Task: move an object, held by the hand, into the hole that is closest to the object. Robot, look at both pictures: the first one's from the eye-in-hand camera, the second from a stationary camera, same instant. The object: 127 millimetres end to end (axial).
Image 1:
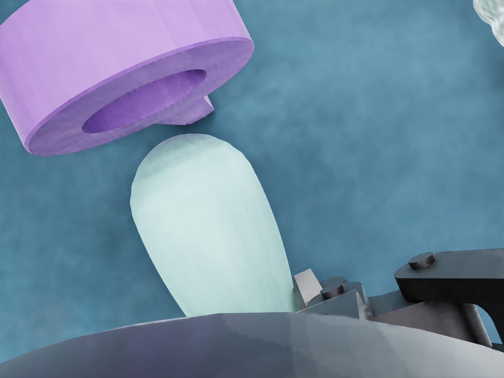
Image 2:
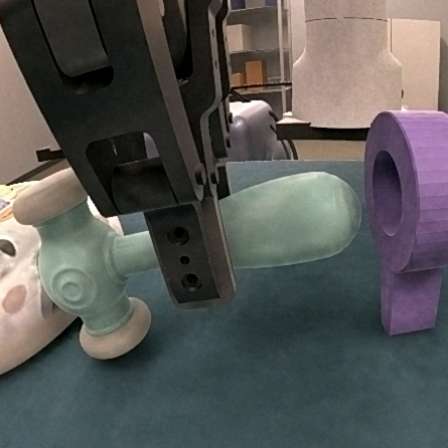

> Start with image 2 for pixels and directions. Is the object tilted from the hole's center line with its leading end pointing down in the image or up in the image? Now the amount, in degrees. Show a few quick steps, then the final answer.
Leading end at (360, 206)
50 mm back along its center line: (221, 233)
If it were straight, that would be at (218, 222)
The difference has a component of 11.6 px down in the image
At about 2.86 px/mm, that's 11.6 / 2.86 = 4.1 mm
Its back end leans asin(4.1 / 50) = 5° that way, so its leading end points up in the image
=> Up, 5°

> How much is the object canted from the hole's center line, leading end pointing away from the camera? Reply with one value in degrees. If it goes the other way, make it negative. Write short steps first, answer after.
If it were straight, the object would be seen about 76° from end-on
It's seen about 80° from end-on
Its back end leans 80 - 76 = 4° farther from the camera, so its leading end points closer to the camera
=> -4

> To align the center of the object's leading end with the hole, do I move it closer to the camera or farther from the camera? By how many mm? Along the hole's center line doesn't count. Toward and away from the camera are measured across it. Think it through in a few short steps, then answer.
Image 2: leading end at (360, 206), hole at (385, 192)
Image 1: leading end at (168, 138), hole at (145, 102)
Let g be the gap along the axis, d the offset away from image 2's camera, and s the offset downward in image 2
s ≈ 4.2 mm
In image 2 it looks 9.3 mm out along the axis: 0.95 g + 0.31 d = 9.3
In image 1 it looks 1.1 mm across the axis (right is positive): -0.86 d + 0.5 s = 1.1
Solving: g = 9.4 mm, d = 1.2 mm
=> Closer, 1.2 mm
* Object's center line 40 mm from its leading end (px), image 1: (235, 283)
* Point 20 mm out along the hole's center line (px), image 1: (182, 177)
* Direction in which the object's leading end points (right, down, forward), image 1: [-0.41, -0.91, -0.09]
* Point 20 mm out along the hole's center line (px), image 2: (330, 197)
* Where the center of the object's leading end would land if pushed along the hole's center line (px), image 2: (385, 204)
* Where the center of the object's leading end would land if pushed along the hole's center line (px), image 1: (151, 104)

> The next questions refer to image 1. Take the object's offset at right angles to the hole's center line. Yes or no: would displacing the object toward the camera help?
Yes
